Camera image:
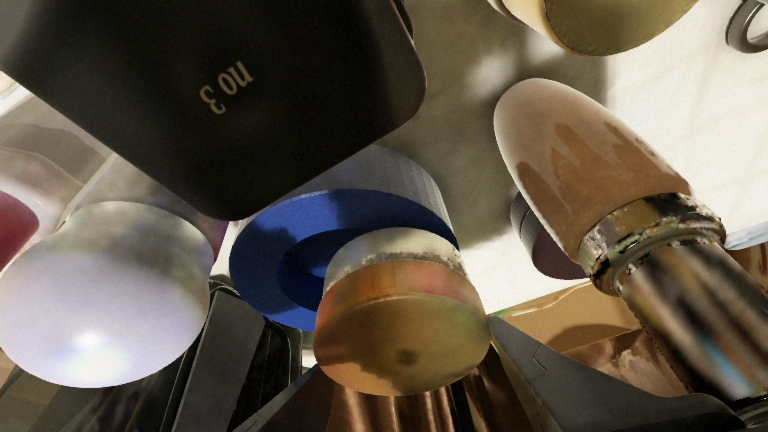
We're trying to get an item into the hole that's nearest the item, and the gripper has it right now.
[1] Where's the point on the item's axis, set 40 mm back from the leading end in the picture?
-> (403, 356)
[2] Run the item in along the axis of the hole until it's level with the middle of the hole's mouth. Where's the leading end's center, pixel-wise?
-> (393, 266)
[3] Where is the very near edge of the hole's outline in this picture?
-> (341, 228)
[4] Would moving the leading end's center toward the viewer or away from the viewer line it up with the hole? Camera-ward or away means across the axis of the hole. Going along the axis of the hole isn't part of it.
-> Away
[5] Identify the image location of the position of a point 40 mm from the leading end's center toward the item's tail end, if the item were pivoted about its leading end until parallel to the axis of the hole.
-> (407, 362)
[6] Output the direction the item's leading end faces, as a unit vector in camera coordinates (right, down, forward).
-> [-0.05, -0.59, 0.81]
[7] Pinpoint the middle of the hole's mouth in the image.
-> (348, 277)
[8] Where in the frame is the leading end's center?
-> (395, 280)
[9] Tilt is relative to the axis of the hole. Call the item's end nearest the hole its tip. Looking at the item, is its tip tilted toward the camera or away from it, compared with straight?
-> away
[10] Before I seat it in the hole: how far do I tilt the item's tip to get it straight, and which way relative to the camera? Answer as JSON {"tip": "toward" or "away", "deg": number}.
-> {"tip": "toward", "deg": 7}
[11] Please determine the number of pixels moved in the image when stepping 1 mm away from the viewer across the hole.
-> 1.2
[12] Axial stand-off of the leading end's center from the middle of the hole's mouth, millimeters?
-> 9.0 mm
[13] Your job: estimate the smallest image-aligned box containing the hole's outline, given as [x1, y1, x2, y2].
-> [276, 228, 418, 315]
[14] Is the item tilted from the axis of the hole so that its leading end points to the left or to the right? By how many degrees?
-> Right, 2 degrees
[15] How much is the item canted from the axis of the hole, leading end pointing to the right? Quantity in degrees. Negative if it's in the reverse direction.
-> 2
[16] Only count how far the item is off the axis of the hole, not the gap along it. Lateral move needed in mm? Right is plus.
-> -23.1 mm
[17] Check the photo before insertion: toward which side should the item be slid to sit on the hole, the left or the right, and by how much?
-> The left, 23.1 mm
